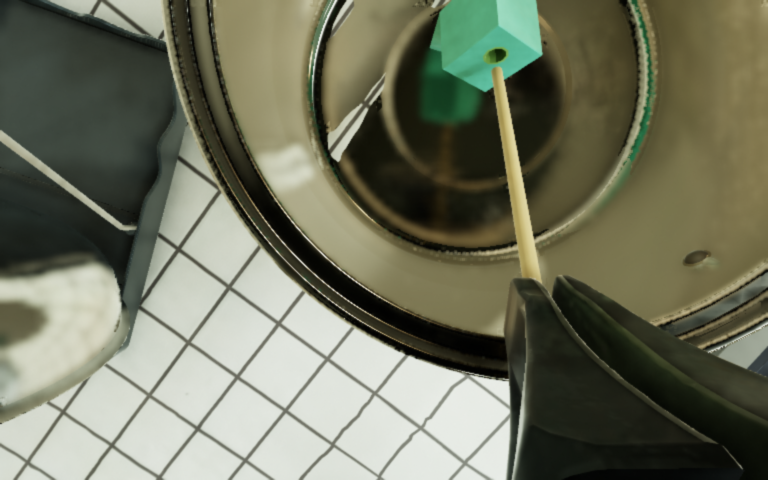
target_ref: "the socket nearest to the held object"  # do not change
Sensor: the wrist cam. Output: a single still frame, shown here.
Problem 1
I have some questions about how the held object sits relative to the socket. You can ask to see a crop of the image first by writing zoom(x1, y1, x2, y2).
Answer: zoom(450, 20, 570, 140)
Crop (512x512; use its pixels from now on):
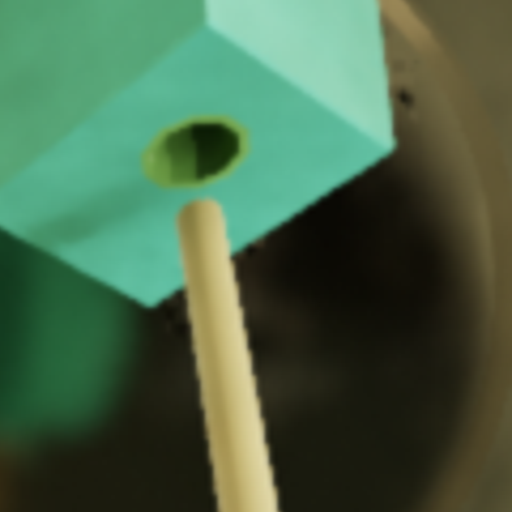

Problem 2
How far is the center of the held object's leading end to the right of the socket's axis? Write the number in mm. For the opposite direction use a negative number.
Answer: -0.2

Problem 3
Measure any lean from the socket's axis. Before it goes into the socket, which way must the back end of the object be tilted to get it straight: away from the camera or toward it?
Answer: The back end must be tilted 9.8° away from the camera.

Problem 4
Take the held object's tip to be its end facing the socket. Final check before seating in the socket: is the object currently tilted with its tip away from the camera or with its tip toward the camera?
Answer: It is tilted with its tip 9.8° away from the camera.

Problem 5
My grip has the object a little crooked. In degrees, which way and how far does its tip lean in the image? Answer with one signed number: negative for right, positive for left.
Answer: 3.4°

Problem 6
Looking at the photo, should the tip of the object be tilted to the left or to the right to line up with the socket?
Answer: To the right.
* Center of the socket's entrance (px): (195, 153)
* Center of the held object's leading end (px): (198, 216)
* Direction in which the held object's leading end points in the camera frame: [0.00, -0.90, 0.43]
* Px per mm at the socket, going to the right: 11.0
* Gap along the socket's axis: 7.3 mm
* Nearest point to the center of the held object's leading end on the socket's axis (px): (200, 218)
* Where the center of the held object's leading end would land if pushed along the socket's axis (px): (193, 152)
